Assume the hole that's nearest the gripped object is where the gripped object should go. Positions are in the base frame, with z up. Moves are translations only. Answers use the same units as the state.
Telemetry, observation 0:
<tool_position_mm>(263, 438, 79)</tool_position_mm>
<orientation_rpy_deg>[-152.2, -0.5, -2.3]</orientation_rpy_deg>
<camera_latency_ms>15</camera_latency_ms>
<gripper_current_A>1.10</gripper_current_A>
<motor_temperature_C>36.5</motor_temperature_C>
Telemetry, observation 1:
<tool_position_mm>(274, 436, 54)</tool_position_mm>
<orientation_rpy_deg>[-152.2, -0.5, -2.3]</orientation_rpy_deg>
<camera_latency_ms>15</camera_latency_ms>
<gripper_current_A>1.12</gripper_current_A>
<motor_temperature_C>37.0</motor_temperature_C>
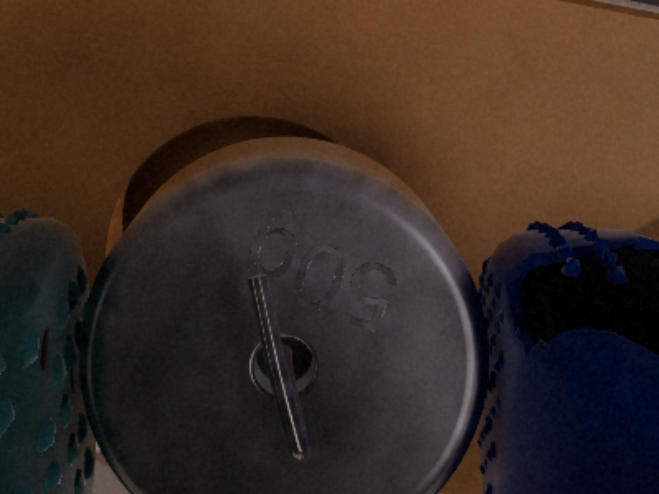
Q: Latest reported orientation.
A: [-152.2, -0.5, -2.3]
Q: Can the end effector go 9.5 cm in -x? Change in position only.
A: (-95, 0, 0)
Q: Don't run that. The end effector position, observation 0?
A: (263, 438, 79)
